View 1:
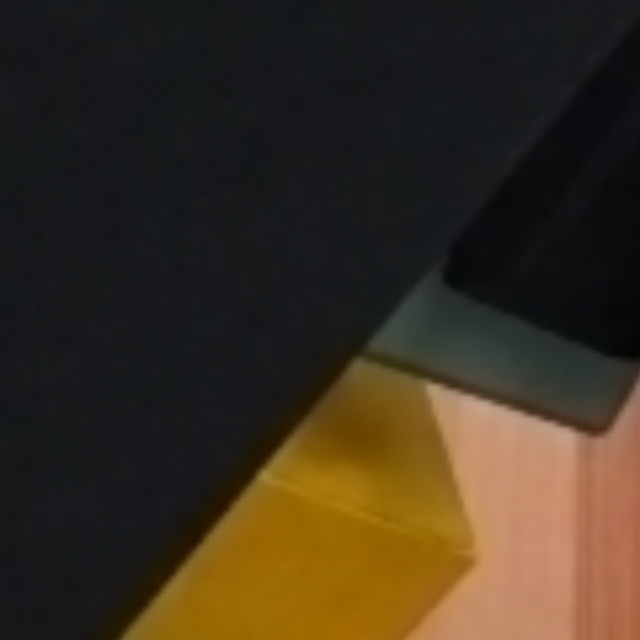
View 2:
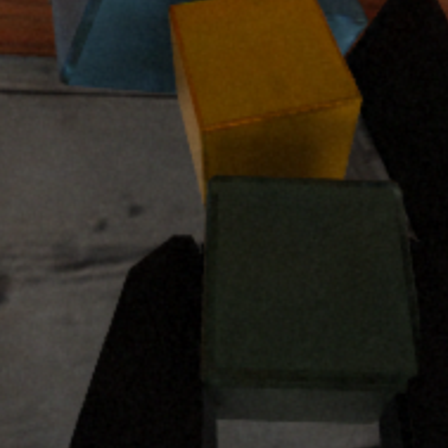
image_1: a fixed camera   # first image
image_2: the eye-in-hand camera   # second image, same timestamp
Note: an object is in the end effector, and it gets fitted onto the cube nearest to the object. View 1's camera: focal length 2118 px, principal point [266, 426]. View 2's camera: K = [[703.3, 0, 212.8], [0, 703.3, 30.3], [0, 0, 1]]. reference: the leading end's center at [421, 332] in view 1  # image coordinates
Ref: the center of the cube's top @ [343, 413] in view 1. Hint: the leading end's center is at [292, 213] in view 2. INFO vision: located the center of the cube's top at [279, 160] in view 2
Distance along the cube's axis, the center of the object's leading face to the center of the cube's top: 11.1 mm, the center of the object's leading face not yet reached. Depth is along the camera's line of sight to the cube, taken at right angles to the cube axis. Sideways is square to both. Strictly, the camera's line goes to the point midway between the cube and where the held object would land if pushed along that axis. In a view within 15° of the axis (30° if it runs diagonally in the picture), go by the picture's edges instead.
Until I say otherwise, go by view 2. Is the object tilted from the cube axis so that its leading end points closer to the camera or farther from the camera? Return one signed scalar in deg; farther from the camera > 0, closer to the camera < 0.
-2

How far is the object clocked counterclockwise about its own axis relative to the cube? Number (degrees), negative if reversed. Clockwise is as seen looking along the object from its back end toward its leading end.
-3

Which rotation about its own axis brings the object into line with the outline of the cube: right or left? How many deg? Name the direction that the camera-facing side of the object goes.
Left, 3°

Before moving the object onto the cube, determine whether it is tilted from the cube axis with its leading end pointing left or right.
Right

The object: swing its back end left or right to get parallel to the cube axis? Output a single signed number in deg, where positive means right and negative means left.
+15

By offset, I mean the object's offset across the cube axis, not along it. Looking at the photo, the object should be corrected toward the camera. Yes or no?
No

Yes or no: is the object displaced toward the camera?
Yes

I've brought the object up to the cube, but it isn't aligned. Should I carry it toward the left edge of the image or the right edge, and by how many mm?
The right edge, 0.8 mm

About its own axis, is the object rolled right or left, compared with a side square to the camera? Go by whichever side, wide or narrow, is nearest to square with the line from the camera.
Right
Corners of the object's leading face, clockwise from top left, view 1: [245, 223], [502, 314], [609, 447], [324, 353]
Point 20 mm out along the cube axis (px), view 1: [469, 267]
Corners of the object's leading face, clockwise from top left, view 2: [207, 169], [402, 177], [361, 249], [203, 243]
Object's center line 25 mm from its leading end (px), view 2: [299, 379]
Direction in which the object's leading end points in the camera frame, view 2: [0.03, -0.80, 0.60]
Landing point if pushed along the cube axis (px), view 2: [273, 157]
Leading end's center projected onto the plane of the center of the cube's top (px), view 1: [354, 410]

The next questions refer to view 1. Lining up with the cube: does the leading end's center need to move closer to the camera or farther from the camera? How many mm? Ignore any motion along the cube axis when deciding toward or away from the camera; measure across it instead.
Closer, 1.8 mm

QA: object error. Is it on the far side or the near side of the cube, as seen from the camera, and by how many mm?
Far side, 1.8 mm
